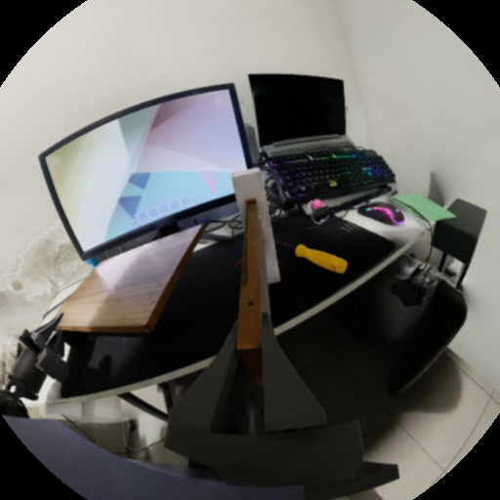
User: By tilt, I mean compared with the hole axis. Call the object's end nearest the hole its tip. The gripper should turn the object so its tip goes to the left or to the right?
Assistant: So the tip goes to the left.
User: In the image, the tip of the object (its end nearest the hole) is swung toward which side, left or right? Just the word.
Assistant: right
